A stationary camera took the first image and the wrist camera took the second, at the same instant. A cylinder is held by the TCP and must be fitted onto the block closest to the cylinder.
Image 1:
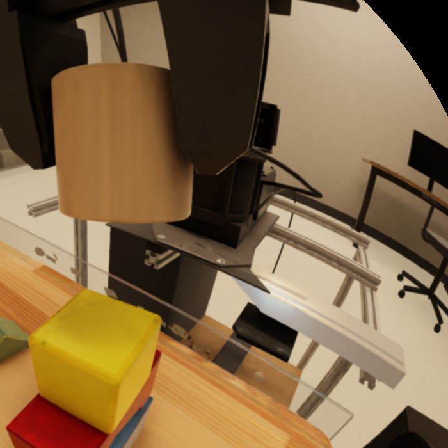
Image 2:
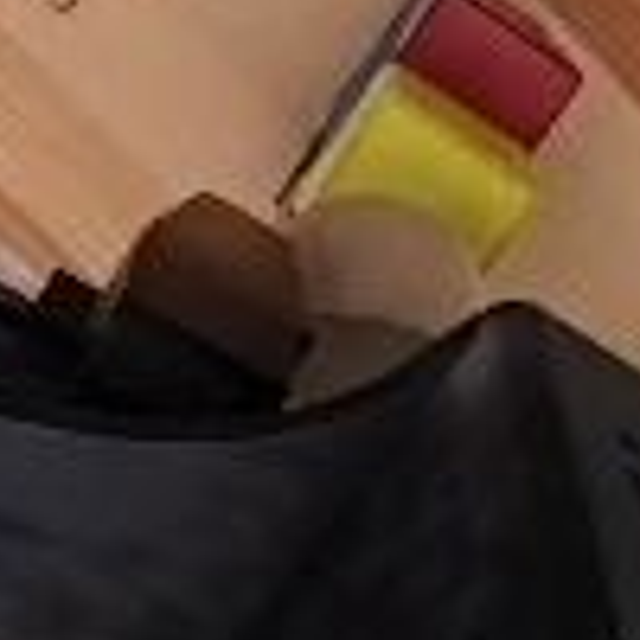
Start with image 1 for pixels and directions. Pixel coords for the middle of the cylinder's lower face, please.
(124, 209)

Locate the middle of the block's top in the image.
(98, 325)

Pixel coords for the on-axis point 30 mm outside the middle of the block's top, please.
(101, 224)

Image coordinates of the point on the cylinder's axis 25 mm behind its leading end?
(122, 97)

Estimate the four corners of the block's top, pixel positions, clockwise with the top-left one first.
(26, 336), (83, 285), (163, 314), (118, 382)

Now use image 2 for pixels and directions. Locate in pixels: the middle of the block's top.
(411, 218)

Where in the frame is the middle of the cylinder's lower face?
(366, 297)

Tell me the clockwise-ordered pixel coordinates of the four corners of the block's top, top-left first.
(384, 87), (544, 192), (436, 341), (281, 243)

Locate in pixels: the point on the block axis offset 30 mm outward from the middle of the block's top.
(408, 284)

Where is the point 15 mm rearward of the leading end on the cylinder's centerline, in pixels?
(361, 362)

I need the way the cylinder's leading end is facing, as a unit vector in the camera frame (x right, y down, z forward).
[0.13, -0.47, 0.87]

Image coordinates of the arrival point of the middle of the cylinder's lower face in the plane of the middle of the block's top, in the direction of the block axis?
(377, 220)

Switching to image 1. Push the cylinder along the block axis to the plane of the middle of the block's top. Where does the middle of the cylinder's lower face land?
(116, 324)

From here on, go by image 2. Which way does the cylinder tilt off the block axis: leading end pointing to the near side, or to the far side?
Near side

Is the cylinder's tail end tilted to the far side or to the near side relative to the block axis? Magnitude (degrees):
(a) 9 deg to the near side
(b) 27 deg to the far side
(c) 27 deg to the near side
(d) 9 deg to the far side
d

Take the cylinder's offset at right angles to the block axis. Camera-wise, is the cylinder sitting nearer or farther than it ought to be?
farther

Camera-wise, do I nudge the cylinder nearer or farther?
nearer

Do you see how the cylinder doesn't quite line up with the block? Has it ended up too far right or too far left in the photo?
It's ended up too far left.

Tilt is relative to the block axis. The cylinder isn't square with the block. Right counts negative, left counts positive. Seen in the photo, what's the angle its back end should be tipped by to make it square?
2°
